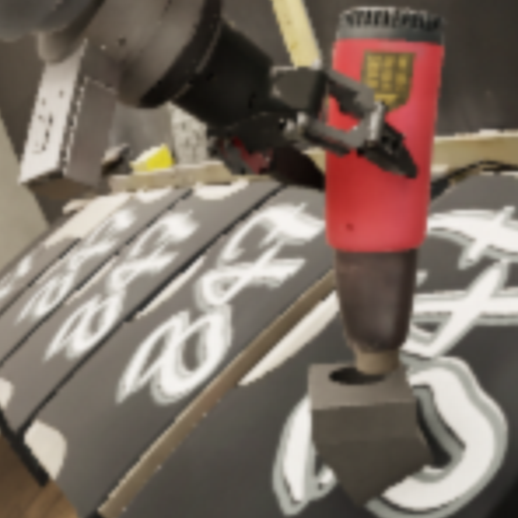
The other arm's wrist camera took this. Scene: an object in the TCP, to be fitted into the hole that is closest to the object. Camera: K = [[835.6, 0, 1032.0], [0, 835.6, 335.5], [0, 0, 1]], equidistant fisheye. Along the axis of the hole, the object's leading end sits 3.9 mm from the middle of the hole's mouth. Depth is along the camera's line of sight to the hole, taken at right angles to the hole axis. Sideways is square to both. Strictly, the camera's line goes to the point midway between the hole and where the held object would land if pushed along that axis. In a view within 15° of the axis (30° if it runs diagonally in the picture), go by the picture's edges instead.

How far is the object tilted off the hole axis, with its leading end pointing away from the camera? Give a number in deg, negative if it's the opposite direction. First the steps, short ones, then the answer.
If it were straight, the object would be seen about 75° from end-on
It's seen about 74° from end-on
Its rear end leans 75 - 74 = 1° closer to the camera, so its leading end points farther from the camera
Final answer: +1

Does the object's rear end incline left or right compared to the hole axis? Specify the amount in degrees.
left, 1°
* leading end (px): (378, 367)
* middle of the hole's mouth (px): (360, 374)
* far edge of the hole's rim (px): (360, 365)
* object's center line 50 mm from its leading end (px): (375, 292)
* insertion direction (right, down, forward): [-0.14, 0.97, 0.18]
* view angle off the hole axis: 74°
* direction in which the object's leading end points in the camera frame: [-0.15, 0.97, 0.20]
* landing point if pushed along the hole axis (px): (378, 372)
